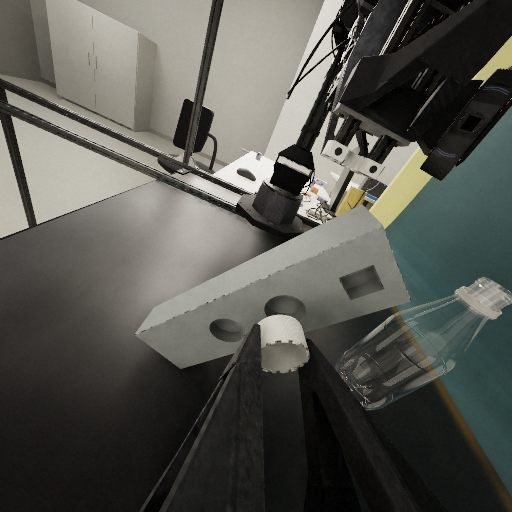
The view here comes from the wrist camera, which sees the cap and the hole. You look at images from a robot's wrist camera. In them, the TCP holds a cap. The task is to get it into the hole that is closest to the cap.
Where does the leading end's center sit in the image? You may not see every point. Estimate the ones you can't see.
(277, 330)

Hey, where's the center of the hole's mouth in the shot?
(284, 310)

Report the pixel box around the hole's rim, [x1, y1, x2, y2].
[264, 295, 305, 324]

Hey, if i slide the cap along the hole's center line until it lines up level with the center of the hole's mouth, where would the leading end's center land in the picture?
(278, 300)

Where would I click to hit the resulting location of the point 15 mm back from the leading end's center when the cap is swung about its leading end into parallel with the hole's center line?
(277, 352)

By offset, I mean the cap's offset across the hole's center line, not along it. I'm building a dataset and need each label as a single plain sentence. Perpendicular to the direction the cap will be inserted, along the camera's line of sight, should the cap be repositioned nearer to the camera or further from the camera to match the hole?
It should be repositioned further from the camera.

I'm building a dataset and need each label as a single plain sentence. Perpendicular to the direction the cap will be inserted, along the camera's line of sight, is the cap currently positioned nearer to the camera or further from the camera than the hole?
It is positioned nearer to the camera.
